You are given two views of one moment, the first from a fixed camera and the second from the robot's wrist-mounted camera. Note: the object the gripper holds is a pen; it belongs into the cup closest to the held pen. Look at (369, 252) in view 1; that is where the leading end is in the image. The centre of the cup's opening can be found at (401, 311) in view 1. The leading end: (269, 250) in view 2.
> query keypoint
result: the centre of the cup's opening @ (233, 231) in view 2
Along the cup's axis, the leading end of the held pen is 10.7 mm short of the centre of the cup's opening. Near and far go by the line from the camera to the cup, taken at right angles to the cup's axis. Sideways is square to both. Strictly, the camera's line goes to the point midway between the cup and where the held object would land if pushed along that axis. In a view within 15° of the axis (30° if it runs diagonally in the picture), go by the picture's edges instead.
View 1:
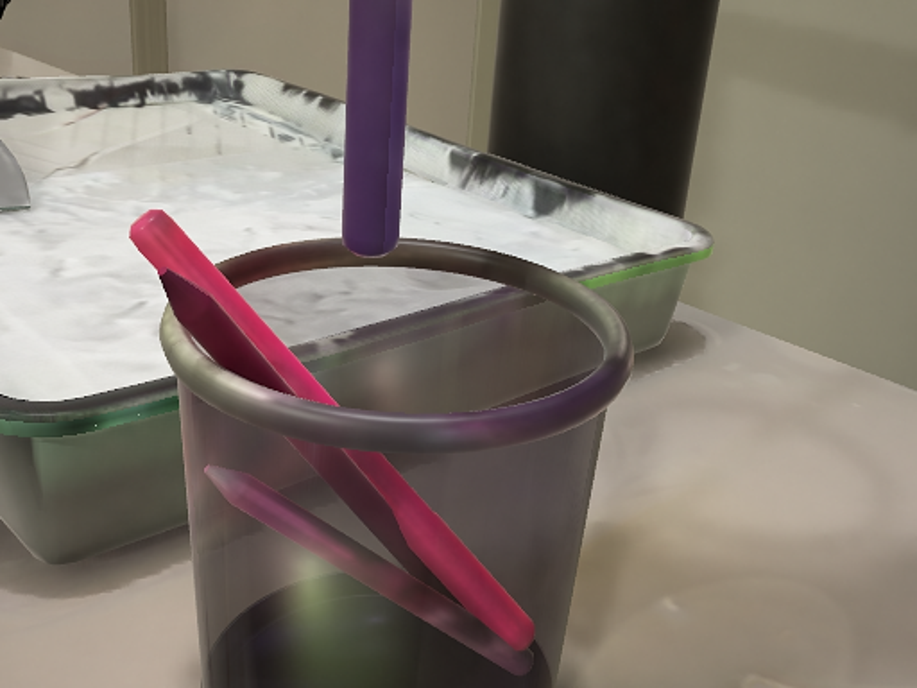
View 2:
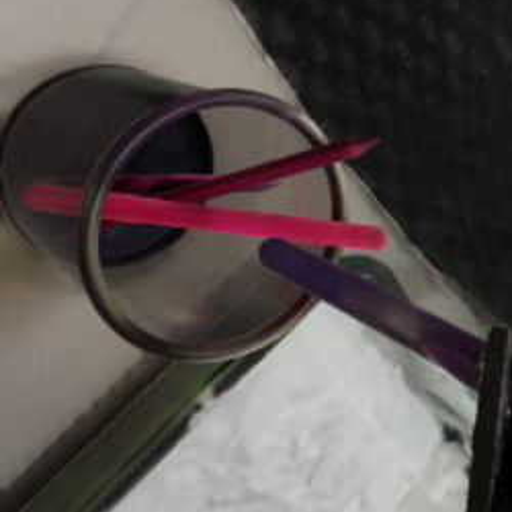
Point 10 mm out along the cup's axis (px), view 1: (404, 264)
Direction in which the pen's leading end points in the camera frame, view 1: [-0.08, 0.91, 0.41]
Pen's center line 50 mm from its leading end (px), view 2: (360, 300)
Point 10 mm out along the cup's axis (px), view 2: (249, 240)
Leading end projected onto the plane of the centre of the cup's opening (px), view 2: (252, 241)
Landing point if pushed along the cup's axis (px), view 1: (367, 302)

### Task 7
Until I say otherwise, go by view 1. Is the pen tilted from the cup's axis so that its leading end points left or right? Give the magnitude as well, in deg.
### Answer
Left, 0.7 degrees

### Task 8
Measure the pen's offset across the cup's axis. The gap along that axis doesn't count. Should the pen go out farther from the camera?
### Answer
No

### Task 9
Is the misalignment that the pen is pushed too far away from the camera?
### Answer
Yes

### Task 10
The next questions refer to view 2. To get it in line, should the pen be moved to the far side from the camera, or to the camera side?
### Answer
To the camera side, 8 mm.

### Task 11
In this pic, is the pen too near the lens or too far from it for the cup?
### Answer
Too far
